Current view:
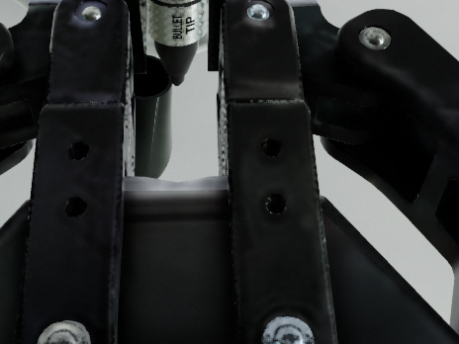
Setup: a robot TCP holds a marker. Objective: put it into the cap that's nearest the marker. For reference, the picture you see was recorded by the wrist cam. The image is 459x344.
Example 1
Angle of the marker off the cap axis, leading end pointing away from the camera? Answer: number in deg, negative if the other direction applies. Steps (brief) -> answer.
If it were straight, the marker would be seen about 40° from end-on
It's seen about 38° from end-on
Its tail end leans 40 - 38 = 2° toward the camera, so its leading end points away from the camera
Final answer: 2
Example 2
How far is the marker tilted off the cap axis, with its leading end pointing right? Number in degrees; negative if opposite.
6
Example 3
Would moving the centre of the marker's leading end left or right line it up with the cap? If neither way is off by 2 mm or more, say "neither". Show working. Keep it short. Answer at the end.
Leading end at [177, 84], cap at [143, 76]
Gap along the axis ≈ 7.0 mm
Pushed straight in, it lands at [174, 101]
Its miss has a component of 33.6 px right
Scale that way ≈ 3.87 px/mm
Offset = 33.6 / 3.87 = 8.7 mm
Final answer: Left
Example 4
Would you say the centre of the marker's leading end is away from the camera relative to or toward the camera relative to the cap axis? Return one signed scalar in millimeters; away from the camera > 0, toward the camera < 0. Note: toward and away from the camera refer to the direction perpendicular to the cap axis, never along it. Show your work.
Leading end at [177, 84], cap at [143, 76]
Gap along the axis ≈ 7.0 mm
Pushed straight in, it lands at [174, 101]
Its miss has a component of 21.3 px toward the camera
Scale that way ≈ 2.97 px/mm
Offset = 21.3 / 2.97 = 7.2 mm
Final answer: -7.2
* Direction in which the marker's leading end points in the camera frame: [-0.04, 0.58, 0.81]
